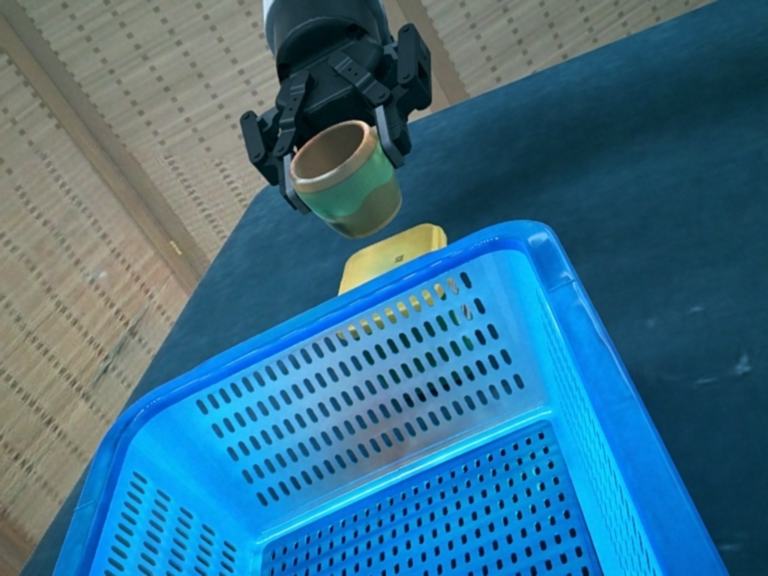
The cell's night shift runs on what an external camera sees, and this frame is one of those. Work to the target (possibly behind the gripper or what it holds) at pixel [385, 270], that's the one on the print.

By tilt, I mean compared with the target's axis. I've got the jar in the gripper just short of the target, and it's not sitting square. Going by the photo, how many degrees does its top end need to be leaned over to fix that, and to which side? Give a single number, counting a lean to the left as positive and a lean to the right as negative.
-3°
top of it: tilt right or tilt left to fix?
right
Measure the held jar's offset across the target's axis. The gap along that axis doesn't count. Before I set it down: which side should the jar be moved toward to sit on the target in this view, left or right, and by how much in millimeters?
Left, 11 millimeters
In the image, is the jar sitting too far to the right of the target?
Yes
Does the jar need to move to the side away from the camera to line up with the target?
No
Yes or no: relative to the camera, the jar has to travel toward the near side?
Yes
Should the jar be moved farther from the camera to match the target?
No
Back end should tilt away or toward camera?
away
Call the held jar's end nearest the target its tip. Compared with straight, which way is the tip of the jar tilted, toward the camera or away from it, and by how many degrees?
Away from the camera, 8°
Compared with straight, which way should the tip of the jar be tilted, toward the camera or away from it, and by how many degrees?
Toward the camera, 8°
